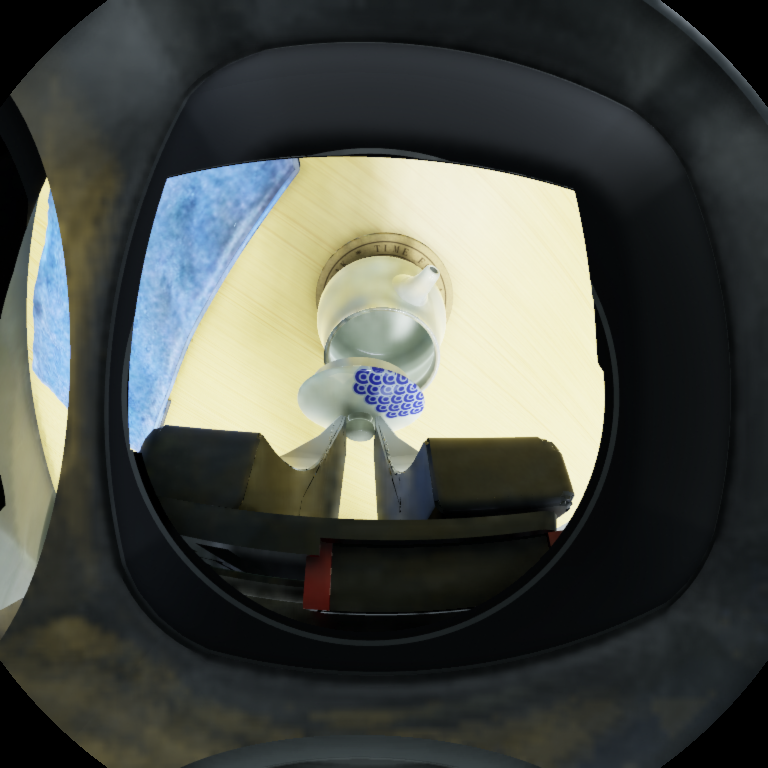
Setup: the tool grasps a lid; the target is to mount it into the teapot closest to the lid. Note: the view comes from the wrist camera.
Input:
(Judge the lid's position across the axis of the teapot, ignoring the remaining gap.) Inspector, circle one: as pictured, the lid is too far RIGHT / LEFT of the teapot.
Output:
Left
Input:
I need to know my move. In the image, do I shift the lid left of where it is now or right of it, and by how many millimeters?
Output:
Right of it, 10.2 mm
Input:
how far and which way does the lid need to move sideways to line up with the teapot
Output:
10.2 mm right
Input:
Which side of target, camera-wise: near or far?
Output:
Far.
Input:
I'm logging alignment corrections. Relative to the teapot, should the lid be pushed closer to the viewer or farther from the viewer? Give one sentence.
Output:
It should be pushed closer to the viewer.
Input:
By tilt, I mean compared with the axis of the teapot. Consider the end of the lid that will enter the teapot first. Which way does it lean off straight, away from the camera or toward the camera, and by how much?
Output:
Toward the camera, 18°
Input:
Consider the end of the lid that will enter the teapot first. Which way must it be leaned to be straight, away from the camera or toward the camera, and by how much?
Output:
Away from the camera, 18°
